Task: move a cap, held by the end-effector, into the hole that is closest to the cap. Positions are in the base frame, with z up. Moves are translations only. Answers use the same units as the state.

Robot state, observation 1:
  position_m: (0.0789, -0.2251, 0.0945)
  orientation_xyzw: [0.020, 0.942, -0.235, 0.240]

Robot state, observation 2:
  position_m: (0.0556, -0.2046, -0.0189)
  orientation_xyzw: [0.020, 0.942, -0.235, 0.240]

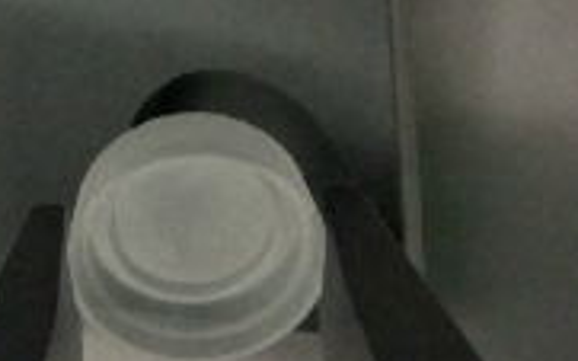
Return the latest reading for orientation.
[0.020, 0.942, -0.235, 0.240]
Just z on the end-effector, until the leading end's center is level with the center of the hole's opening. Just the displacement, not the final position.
(0.0000, 0.0000, -0.0105)
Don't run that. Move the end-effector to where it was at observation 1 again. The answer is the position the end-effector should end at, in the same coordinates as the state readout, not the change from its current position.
(0.0789, -0.2251, 0.0945)
